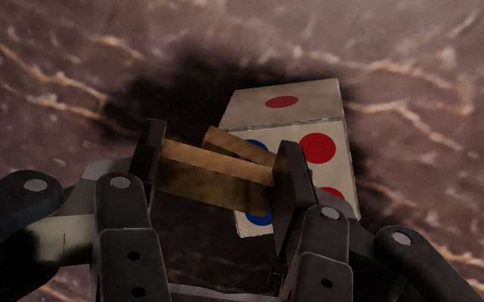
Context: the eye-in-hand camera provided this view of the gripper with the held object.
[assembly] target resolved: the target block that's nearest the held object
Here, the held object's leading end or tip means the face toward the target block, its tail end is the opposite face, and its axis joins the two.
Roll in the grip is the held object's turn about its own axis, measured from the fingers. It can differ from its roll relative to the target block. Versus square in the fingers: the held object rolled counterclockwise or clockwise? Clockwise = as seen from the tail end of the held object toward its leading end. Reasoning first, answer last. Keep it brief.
Across its leading end, its midline runs from [158, 152] to [268, 183]
Square in the fingers, that would run from [157, 158] to [270, 177]
So it's rolled about 7° clockwise
Final answer: clockwise
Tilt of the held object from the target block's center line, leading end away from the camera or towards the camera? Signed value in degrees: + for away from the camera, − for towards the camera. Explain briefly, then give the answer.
Leading end at [214, 168]
10 mm back along its center line: [215, 181]
If it were straight, that would be at [209, 181]
The difference has a component of 1.8 px towards the camera
At about 2.48 px/mm, that's 1.8 / 2.48 = 0.7 mm
Its tail end leans asin(0.7 / 10) = 4° that way, so its leading end points away from the camera
Final answer: 4
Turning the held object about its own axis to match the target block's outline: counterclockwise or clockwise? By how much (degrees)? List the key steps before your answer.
Across its leading end, its midline runs from [158, 152] to [268, 183]
Matched to the target block, that would run from [159, 149] to [267, 186]
So it's rolled about 4° counterclockwise
Final answer: clockwise, 4°
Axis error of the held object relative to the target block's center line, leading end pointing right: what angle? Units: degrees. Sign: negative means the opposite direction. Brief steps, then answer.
Leading end at [214, 168]
10 mm back along its center line: [215, 181]
If it were straight, that would be at [209, 181]
The difference has a component of 5.1 px right
At about 2.91 px/mm, that's 5.1 / 2.91 = 1.8 mm
Its tail end leans asin(1.8 / 10) = 10° that way, so its leading end points left
Final answer: -10
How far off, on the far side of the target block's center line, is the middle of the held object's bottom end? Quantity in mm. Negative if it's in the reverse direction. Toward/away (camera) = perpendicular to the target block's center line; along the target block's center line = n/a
-6.8
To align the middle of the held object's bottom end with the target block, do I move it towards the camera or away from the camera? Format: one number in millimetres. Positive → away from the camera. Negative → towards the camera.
6.8
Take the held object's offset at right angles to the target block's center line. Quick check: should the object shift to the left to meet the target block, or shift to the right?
It should shift to the right.
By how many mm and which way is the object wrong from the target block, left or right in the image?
14.5 mm left
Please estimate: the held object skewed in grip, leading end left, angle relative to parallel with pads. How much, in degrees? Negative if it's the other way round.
0
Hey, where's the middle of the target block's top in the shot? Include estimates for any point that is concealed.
[252, 176]
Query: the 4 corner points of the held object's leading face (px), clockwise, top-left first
[163, 136], [274, 168], [262, 197], [154, 168]
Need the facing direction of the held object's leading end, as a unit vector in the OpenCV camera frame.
[-0.06, -0.42, 0.91]
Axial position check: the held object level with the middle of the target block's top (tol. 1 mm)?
no
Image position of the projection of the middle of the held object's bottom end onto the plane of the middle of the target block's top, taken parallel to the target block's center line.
[221, 151]
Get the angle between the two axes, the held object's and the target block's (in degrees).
11°
